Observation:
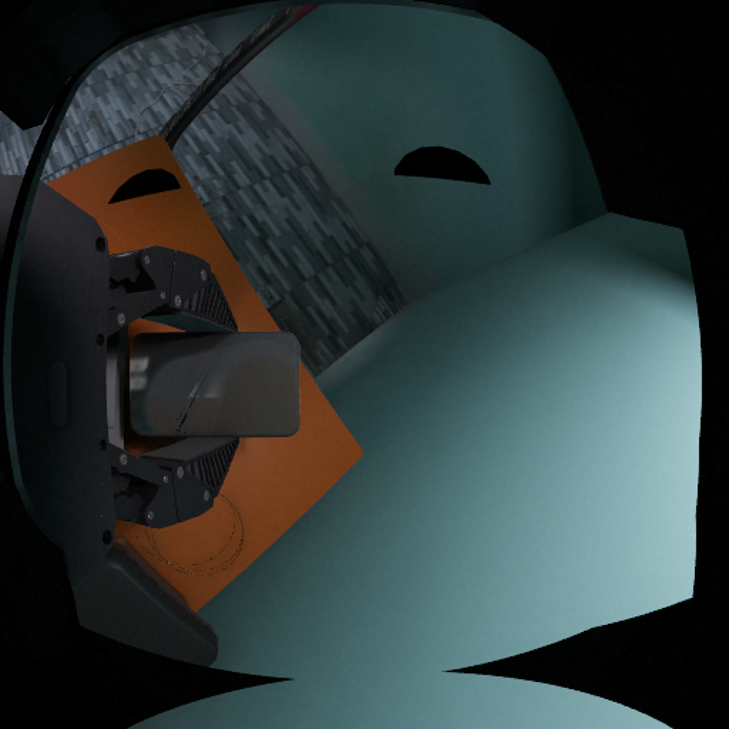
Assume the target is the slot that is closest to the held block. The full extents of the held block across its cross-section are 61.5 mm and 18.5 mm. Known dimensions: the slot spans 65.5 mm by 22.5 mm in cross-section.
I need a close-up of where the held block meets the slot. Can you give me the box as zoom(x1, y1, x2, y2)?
zoom(50, 250, 340, 540)
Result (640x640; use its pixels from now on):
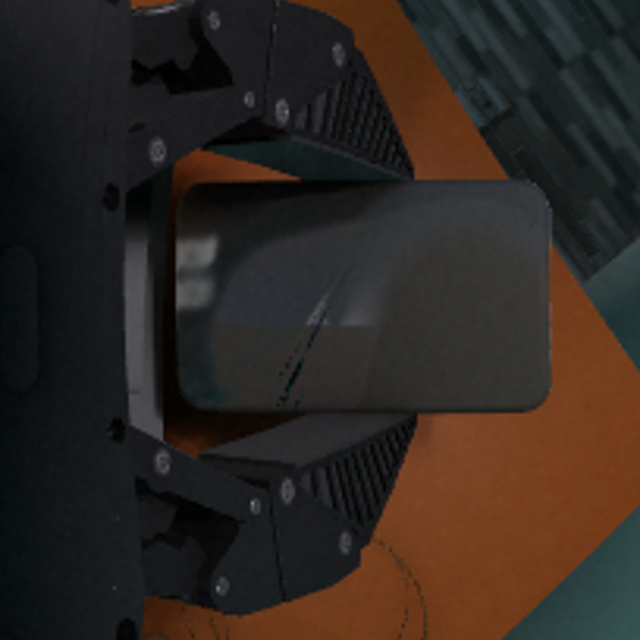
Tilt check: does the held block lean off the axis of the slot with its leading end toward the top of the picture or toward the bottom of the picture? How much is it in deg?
up, 0.1 degrees
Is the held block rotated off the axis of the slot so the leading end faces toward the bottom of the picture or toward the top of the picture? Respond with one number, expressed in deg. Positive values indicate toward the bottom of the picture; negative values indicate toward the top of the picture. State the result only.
-0.1
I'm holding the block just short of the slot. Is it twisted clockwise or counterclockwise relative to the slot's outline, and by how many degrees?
Counterclockwise, 7.3 degrees.
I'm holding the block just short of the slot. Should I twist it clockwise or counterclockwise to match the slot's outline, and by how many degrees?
Clockwise, 7.3 degrees.
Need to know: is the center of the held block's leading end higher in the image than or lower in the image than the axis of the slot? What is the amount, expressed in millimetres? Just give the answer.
lower, 4.7 mm
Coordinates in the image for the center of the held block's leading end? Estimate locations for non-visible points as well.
(185, 296)
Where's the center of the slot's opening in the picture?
(128, 278)
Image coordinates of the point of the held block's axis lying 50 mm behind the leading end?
(349, 296)
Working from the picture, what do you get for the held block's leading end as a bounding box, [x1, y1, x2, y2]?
[175, 193, 199, 398]
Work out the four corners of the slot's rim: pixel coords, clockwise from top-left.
(122, 157), (153, 178), (142, 393), (107, 393)
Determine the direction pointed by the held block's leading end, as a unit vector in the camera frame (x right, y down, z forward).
[-0.97, 0.00, -0.26]
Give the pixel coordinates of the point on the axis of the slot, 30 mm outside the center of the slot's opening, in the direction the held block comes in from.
(216, 279)
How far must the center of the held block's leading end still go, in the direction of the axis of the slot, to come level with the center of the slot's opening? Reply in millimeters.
21.1 mm
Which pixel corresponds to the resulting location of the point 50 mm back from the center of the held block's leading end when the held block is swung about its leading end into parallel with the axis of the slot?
(349, 296)
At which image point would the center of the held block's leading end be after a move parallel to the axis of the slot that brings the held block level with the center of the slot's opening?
(123, 295)
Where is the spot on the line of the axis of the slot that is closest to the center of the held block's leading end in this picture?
(189, 279)
